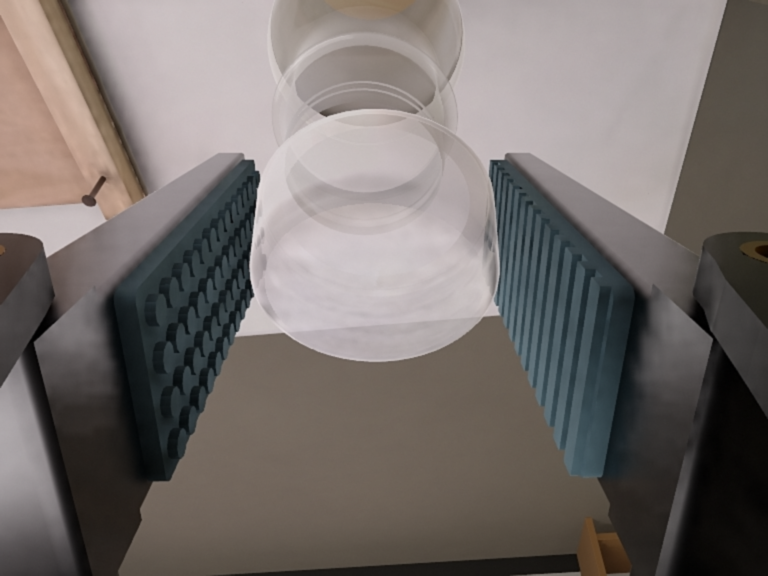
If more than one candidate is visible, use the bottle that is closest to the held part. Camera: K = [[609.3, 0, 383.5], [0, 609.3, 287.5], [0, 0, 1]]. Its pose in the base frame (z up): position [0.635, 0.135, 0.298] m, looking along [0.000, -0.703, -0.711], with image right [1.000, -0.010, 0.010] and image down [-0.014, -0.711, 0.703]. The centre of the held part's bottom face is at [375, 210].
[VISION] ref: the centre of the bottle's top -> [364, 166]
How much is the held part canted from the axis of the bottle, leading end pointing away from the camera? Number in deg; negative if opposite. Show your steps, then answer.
If it were straight, the held part would be seen about 37° from end-on
It's seen about 39° from end-on
Its tail end leans 39 - 37 = 2° farther from the camera, so its leading end points closer to the camera
So: -2
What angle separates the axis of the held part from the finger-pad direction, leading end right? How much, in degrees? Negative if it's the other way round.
1
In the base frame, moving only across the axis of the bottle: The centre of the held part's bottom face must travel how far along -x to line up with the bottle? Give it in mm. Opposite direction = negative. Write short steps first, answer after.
Move right ≈ -2.4 mm, along [1.00, -0.04, 0.00]
Move farther from the camera ≈ 3.0 mm, along [-0.04, -1.00, 0.00]
x: -2.4 × 1.0 + 3.0 × -0.04 = -2.5 mm
So: 2.5
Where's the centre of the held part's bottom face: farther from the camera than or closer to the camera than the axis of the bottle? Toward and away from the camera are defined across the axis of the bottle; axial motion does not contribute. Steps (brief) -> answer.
Leading end at [375, 210], bottle at [364, 166]
Gap along the axis ≈ 18.7 mm
Pushed straight on, it lands at [375, 153]
Its miss has a component of 12.5 px closer to the camera
Scale that way ≈ 4.18 px/mm
Offset = 12.5 / 4.18 = 3.0 mm
So: closer
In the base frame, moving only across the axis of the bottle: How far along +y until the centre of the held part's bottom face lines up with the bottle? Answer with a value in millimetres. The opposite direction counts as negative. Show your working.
Move right ≈ -2.4 mm, along [1.00, -0.04, 0.00]
Move farther from the camera ≈ 3.0 mm, along [-0.04, -1.00, 0.00]
y: -2.4 × -0.04 + 3.0 × -1.0 = -2.9 mm
So: -2.9
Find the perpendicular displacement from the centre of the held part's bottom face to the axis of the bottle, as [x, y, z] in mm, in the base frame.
[-2.5, -2.9, 0.0]
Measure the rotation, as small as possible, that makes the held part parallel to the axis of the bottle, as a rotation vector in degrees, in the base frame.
[-1, 1, 0]
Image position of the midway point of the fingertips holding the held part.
[374, 218]
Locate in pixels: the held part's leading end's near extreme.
[378, 103]
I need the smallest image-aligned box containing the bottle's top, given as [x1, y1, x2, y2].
[283, 91, 444, 228]
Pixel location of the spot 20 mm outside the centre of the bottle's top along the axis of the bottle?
[362, 227]
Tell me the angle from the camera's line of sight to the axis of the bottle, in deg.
33°
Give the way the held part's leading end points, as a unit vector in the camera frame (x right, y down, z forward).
[0.00, -0.72, 0.69]
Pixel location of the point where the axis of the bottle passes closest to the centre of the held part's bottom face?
[362, 222]
